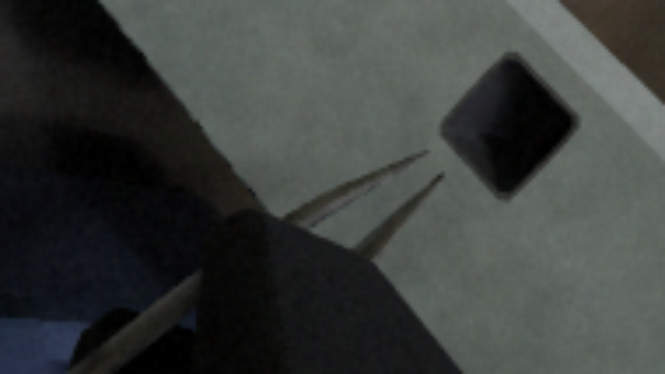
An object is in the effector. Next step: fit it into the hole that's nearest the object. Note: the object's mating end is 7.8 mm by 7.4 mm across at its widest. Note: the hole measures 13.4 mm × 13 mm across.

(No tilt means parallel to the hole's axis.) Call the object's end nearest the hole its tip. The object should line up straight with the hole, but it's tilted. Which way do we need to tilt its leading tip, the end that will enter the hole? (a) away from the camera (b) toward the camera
b
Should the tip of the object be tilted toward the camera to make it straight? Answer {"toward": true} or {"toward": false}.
{"toward": true}
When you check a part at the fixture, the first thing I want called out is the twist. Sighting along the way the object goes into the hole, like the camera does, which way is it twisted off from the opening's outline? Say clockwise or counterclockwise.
clockwise
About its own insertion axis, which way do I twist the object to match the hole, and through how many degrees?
Counterclockwise, through 12 degrees.
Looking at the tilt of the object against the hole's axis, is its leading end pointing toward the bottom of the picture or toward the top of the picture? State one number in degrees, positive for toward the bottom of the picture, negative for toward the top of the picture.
-12
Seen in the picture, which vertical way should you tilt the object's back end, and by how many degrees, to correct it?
Up, 12°
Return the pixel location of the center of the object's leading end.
[435, 163]
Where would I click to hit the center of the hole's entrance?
[508, 125]
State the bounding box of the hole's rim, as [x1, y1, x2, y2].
[440, 53, 578, 199]
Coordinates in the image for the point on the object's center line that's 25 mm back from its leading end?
[367, 213]
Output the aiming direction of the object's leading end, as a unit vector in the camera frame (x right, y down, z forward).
[0.20, -0.03, 0.98]
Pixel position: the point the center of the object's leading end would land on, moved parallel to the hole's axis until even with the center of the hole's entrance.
[496, 173]
